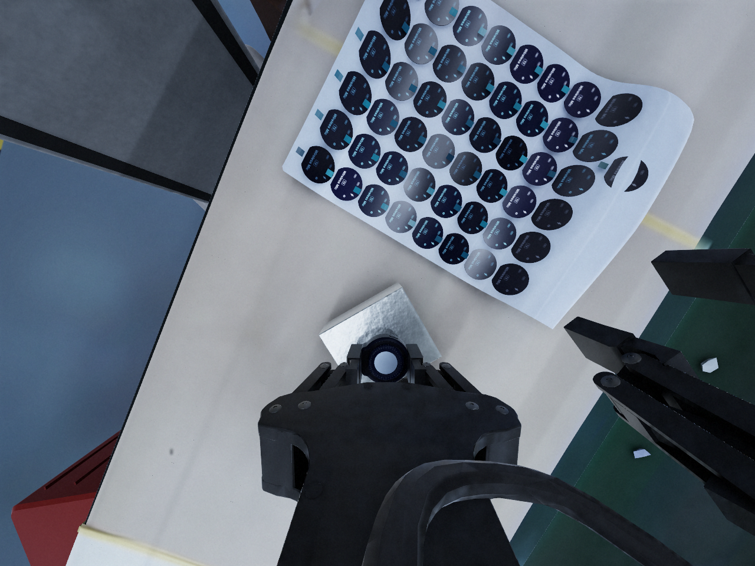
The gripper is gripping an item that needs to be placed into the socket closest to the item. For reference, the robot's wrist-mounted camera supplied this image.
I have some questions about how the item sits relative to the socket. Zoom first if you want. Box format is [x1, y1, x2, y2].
[320, 290, 420, 390]
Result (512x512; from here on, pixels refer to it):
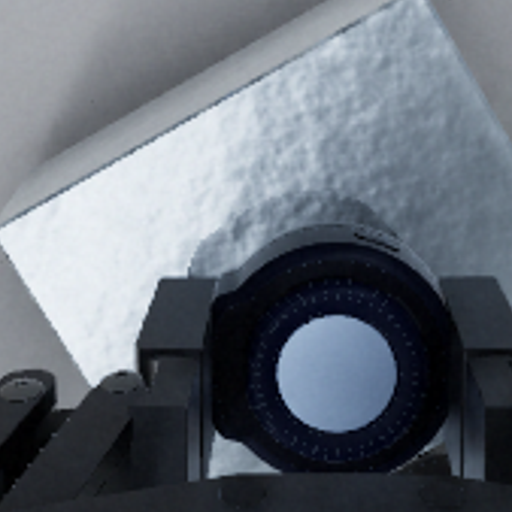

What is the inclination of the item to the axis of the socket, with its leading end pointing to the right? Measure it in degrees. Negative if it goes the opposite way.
1

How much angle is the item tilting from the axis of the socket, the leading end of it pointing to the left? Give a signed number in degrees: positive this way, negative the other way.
-1

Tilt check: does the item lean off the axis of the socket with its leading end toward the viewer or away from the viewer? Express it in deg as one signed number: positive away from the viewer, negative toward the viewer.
3

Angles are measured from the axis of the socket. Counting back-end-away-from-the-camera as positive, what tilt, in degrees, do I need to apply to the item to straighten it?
3 degrees

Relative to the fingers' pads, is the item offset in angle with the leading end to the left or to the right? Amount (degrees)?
0°

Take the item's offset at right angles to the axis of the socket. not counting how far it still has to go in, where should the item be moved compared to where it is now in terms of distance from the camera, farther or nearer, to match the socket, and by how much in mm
farther, 3.2 mm

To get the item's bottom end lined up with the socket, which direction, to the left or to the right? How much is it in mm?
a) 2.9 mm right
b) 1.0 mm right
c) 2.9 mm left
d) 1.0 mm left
c

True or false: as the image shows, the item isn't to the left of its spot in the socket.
True
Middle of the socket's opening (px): x=301, y=299
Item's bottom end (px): x=326, y=335
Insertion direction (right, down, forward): [-0.02, -0.12, 0.99]
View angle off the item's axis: 21°
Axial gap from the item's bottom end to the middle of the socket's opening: 19.5 mm
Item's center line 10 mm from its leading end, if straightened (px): x=330, y=371
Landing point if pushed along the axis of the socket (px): x=320, y=276
